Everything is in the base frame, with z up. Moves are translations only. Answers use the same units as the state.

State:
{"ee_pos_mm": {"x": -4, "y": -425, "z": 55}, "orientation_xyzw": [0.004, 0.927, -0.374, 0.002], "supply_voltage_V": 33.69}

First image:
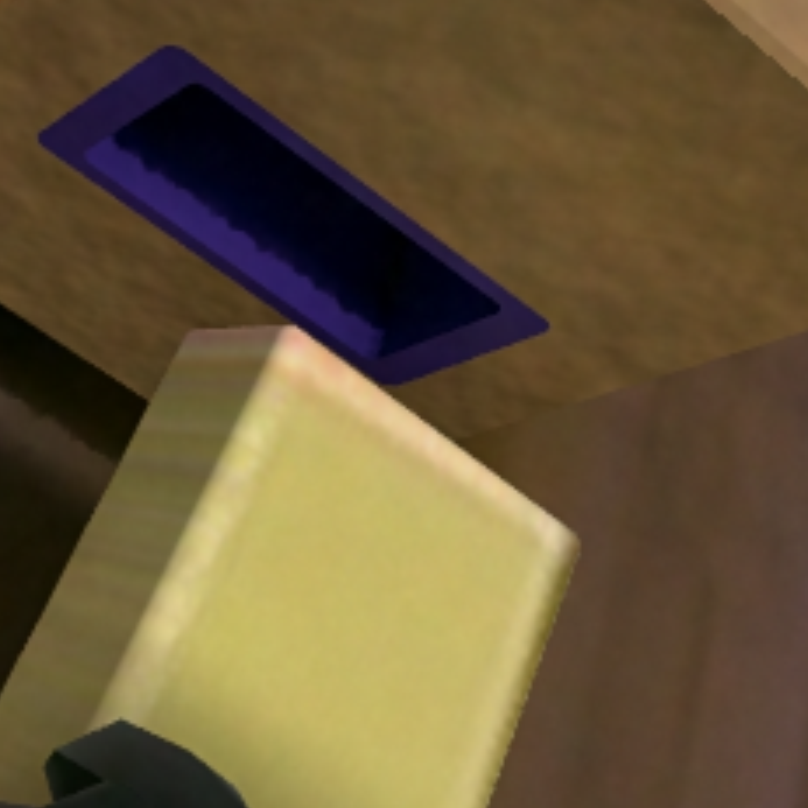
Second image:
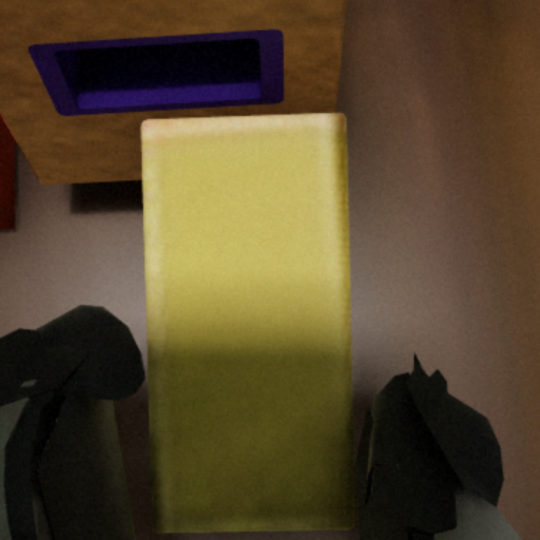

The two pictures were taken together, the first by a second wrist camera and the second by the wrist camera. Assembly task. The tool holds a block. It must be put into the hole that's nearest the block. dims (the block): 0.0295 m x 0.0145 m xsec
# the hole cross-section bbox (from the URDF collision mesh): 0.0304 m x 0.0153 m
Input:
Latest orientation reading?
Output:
[0.004, 0.927, -0.374, 0.002]
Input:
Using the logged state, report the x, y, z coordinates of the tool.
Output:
{"x": -4, "y": -425, "z": 55}
